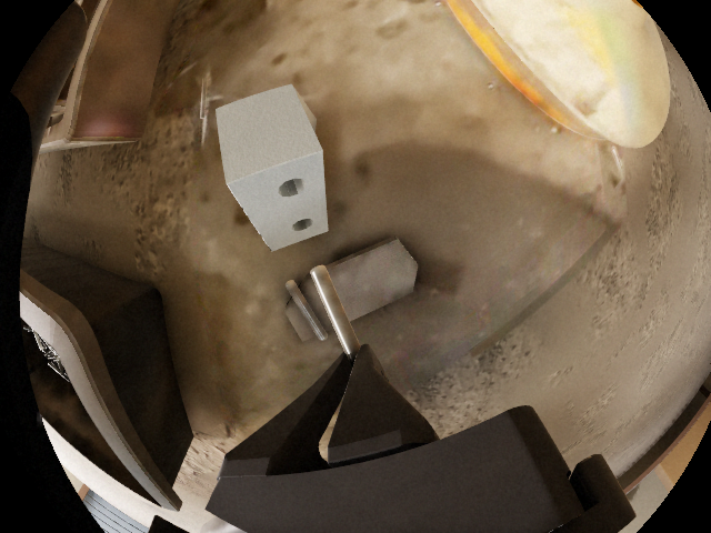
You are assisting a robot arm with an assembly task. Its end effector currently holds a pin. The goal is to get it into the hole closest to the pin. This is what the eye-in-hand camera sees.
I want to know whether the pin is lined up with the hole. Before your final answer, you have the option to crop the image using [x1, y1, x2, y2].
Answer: [230, 160, 370, 300]
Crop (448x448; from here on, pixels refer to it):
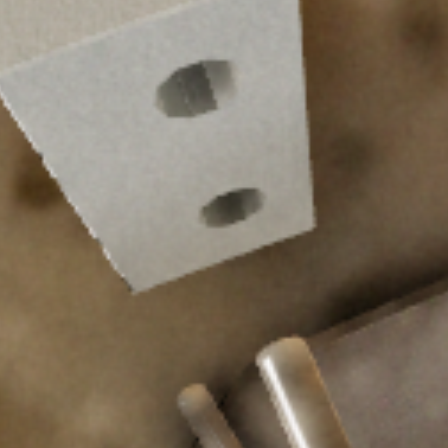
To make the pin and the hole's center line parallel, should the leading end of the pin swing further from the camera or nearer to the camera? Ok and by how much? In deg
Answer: 7 degrees further
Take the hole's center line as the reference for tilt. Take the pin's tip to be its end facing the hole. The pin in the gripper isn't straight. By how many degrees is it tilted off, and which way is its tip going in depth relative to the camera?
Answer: 7°, tip toward the camera
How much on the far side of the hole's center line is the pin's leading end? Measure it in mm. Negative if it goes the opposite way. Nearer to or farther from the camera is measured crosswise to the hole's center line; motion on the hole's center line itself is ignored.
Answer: -1.7
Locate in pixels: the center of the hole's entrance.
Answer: (232, 208)
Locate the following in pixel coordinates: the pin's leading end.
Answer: (277, 343)
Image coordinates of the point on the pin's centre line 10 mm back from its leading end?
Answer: (306, 410)
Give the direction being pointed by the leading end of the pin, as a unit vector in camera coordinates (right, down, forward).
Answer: [-0.40, -0.91, 0.10]
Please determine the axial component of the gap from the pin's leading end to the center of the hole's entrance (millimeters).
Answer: 22.8
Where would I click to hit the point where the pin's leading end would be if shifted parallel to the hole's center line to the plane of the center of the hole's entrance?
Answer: (226, 204)
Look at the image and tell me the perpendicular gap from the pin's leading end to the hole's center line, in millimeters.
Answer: 1.8
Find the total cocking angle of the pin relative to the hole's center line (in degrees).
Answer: 8
